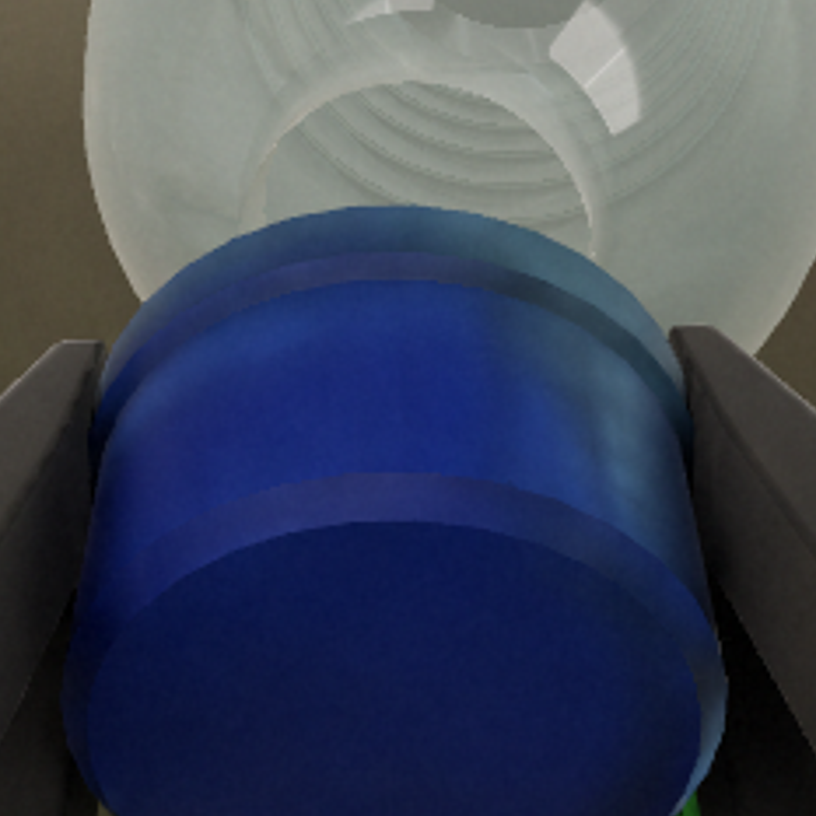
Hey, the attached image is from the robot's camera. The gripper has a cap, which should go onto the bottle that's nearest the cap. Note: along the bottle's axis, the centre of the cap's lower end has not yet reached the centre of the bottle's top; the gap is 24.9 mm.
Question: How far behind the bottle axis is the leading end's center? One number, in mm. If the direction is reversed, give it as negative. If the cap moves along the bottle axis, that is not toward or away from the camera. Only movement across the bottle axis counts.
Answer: 3.6

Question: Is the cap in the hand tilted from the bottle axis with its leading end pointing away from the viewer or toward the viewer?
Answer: toward

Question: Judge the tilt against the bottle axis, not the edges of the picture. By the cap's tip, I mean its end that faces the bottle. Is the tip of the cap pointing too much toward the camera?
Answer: Yes
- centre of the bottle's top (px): [414, 258]
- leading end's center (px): [391, 444]
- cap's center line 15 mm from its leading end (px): [393, 657]
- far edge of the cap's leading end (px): [318, 643]
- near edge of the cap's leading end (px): [477, 213]
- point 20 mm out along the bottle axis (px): [387, 351]
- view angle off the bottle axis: 17 degrees
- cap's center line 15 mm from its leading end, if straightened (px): [364, 558]
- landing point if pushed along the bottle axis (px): [423, 311]
